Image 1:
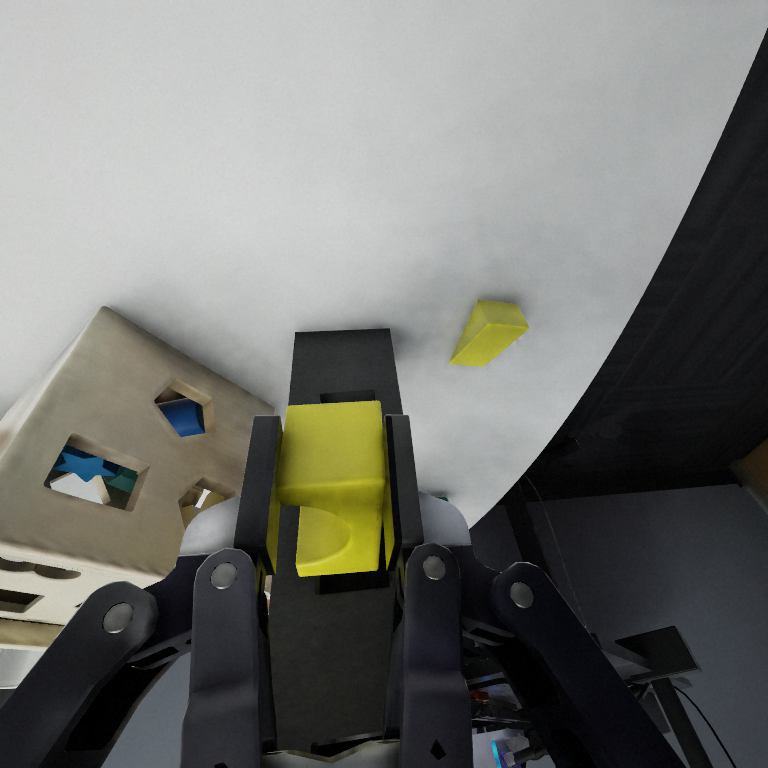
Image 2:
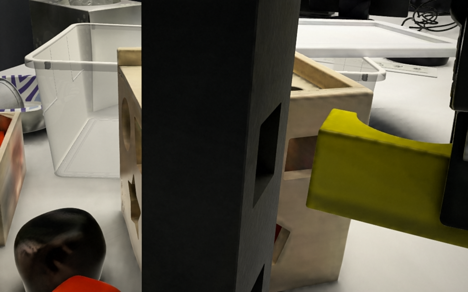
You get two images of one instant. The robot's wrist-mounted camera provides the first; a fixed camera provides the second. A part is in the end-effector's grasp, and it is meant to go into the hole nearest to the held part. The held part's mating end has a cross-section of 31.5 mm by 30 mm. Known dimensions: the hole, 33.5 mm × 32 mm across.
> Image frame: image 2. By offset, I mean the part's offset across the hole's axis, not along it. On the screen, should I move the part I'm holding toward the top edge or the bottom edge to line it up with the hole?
bottom
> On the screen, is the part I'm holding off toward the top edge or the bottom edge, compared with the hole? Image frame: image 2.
top
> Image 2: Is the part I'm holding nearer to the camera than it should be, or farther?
It's farther than it should be.
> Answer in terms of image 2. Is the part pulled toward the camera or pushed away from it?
pushed
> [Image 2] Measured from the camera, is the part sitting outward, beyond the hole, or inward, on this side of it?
Outward
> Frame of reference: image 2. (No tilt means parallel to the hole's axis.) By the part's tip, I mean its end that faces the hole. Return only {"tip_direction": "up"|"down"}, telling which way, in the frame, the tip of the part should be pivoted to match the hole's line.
{"tip_direction": "down"}
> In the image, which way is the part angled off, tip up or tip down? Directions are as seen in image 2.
Tip up
